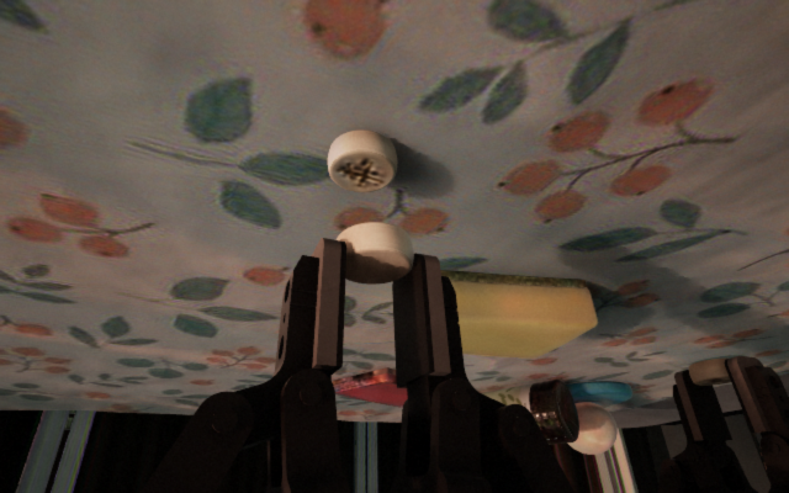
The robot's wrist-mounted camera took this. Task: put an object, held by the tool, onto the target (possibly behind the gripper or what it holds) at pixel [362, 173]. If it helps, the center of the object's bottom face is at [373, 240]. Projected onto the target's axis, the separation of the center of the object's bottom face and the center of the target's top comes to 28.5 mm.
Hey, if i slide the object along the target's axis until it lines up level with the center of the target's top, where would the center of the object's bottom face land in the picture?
[372, 170]

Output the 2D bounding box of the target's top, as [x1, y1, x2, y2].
[328, 151, 396, 193]

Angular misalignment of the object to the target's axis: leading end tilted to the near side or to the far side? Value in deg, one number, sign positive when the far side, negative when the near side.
1

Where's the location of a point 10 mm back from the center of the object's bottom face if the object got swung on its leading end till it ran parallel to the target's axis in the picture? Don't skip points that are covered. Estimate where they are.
[373, 268]

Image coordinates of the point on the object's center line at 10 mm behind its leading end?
[374, 268]

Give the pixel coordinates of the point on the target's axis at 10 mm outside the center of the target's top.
[362, 196]

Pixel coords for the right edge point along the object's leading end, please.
[411, 240]

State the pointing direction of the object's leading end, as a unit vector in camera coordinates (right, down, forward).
[-0.05, -0.87, 0.50]

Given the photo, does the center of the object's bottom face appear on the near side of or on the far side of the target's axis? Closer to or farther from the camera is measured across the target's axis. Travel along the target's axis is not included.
near side

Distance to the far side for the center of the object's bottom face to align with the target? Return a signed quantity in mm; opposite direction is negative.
1.8

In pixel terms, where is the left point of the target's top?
[328, 173]

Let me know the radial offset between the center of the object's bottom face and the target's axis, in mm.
3.9
